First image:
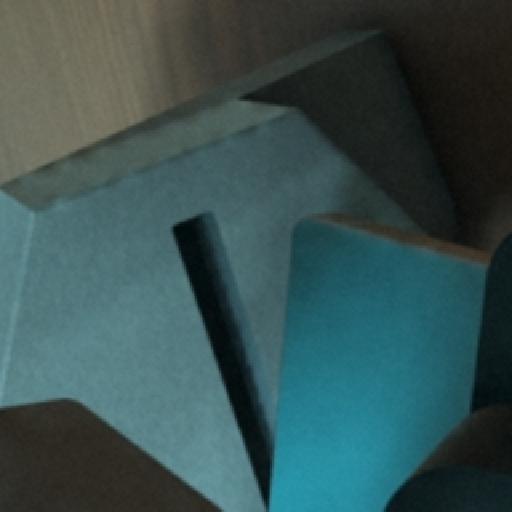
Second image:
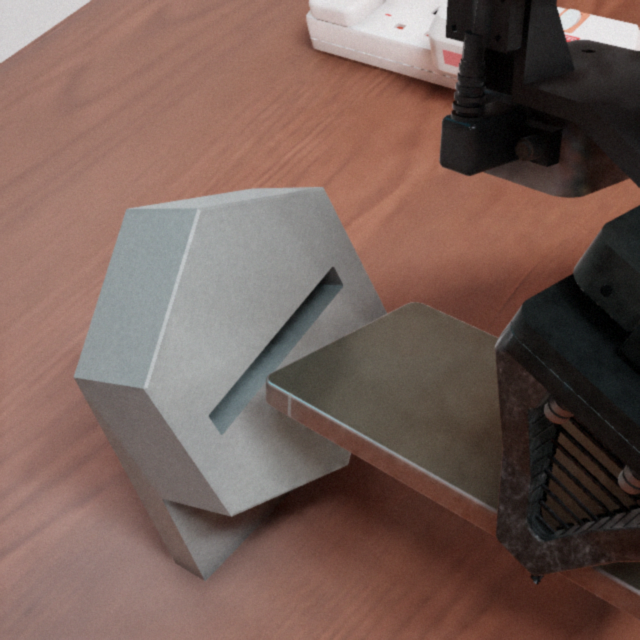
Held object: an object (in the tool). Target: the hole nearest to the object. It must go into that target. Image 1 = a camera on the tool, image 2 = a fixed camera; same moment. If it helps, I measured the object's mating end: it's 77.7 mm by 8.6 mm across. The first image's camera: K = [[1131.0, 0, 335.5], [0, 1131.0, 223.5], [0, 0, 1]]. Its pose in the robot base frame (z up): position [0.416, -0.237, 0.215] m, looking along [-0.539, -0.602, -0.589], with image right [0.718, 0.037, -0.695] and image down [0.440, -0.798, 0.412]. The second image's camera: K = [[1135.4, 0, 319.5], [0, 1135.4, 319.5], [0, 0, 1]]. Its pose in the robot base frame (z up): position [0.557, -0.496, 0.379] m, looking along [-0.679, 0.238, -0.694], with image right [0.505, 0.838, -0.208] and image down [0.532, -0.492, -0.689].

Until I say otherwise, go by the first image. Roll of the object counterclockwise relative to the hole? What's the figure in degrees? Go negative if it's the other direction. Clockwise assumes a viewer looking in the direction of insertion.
-21

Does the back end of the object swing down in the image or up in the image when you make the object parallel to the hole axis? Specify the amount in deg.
4° up

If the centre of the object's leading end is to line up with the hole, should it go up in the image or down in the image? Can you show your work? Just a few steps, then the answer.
Leading end at [291, 399], hole at [245, 381]
Gap along the axis ≈ 26.1 mm
Pushed straight in, it lands at [242, 365]
Its miss has a component of 16.5 px up in the image
Scale that way ≈ 4.36 px/mm
Offset = 16.5 / 4.36 = 3.8 mm
Final answer: Down

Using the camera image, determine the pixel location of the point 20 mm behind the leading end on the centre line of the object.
[362, 431]

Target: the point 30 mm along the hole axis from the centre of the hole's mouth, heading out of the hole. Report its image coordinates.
[302, 422]

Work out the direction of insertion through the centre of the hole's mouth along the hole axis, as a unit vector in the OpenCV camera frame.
[-0.45, -0.15, 0.88]

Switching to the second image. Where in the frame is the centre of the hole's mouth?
[279, 346]

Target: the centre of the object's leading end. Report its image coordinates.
[341, 346]

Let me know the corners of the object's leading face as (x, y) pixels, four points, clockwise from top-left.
[262, 375], [412, 299], [410, 320], [262, 398]

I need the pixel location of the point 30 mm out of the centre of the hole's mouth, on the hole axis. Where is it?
[343, 353]

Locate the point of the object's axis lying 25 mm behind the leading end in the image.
[397, 375]

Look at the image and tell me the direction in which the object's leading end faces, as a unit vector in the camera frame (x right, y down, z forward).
[-0.72, -0.36, 0.59]

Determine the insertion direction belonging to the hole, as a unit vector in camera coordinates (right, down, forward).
[-0.74, -0.06, 0.67]

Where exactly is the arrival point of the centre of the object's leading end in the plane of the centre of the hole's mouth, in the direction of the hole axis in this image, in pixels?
[286, 340]
